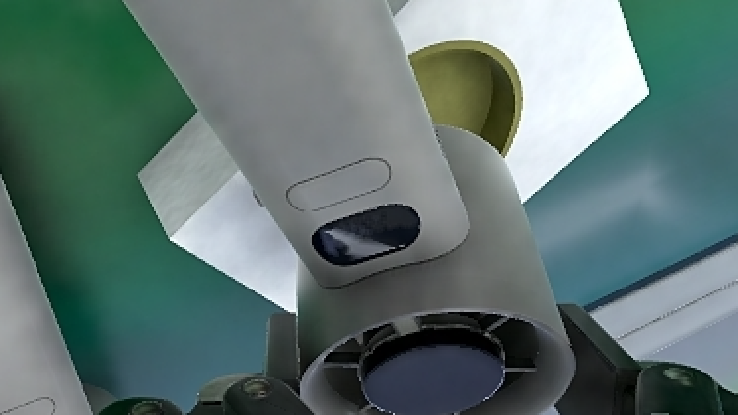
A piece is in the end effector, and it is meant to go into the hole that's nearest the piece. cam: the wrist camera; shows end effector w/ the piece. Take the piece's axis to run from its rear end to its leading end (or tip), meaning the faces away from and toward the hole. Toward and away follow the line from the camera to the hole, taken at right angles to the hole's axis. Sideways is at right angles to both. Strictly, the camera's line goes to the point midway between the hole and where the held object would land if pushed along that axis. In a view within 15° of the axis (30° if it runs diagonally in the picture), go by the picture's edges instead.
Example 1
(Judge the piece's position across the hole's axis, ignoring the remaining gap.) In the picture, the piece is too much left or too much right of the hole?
Too much left
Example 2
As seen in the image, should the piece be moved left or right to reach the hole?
Right
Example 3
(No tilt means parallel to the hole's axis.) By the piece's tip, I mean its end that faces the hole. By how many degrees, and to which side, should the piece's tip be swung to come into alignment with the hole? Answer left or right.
21 degrees, left
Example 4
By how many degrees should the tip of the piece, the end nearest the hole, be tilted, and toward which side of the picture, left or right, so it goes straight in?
21° to the left
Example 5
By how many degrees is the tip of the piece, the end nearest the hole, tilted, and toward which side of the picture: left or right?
21° to the right
